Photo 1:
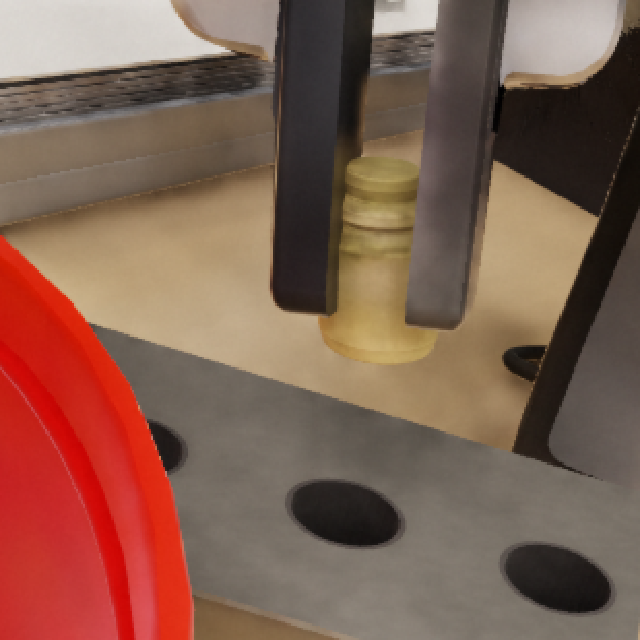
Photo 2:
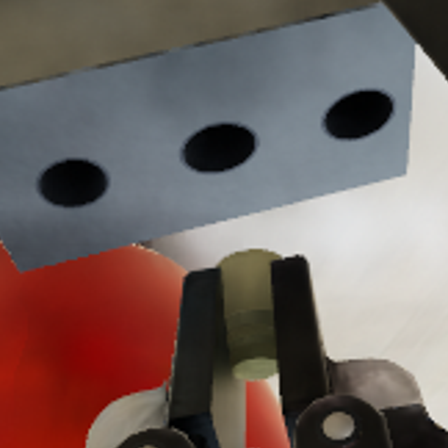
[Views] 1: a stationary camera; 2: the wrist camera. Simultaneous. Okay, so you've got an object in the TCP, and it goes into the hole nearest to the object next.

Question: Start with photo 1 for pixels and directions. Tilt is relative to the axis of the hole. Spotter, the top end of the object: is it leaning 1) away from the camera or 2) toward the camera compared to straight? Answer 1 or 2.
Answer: 1

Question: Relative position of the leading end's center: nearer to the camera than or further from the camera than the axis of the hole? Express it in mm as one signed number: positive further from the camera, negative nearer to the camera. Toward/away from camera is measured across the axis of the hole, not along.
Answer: -3

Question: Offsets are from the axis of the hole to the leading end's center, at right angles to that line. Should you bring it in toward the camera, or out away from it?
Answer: Out away from it

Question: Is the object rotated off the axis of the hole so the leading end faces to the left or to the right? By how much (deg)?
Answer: Right, 9.8°
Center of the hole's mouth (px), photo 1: (345, 512)
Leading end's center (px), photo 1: (378, 343)
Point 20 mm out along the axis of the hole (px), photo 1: (373, 393)
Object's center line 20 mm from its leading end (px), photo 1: (383, 184)
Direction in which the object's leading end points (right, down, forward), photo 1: [-0.08, 0.83, 0.54]
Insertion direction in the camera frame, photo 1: [-0.25, 0.78, 0.58]
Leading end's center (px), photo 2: (251, 266)
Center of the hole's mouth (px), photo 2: (219, 149)
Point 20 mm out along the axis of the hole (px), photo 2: (240, 219)
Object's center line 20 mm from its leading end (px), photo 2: (257, 360)
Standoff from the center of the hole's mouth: 29 mm
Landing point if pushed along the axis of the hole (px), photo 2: (219, 159)
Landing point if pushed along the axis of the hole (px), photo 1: (336, 525)
